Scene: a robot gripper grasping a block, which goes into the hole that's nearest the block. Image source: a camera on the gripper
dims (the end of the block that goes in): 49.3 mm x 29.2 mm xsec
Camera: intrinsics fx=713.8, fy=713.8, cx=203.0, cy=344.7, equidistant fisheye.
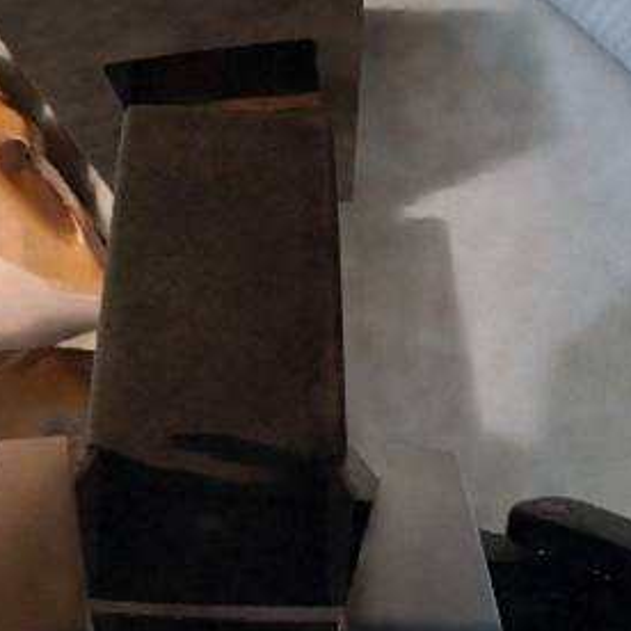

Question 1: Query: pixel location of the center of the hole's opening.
(217, 84)
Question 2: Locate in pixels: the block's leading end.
(227, 140)
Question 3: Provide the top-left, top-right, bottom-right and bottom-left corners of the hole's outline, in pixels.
(100, 64), (318, 38), (321, 105), (133, 125)
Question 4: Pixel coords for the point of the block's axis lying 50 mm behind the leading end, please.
(220, 324)
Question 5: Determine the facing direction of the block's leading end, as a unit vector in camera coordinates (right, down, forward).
[0.05, -0.93, 0.36]
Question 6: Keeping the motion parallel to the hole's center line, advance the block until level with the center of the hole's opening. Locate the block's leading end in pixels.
(225, 100)
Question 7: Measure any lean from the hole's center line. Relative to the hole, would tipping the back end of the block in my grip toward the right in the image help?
Yes
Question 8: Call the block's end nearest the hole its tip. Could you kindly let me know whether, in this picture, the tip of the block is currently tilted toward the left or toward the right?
The tip is tilted toward the right.
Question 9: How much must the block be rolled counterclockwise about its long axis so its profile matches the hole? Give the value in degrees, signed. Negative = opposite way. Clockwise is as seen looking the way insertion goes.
10
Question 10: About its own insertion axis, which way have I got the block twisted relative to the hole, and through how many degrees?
Clockwise, through 10 degrees.
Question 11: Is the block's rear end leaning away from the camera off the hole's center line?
no
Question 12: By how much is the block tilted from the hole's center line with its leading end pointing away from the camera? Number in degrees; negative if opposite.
9
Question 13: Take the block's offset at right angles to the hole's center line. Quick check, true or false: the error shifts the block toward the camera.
False
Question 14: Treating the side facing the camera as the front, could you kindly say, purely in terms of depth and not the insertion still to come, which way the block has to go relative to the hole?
Toward the front
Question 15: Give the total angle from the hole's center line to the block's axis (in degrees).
10 degrees
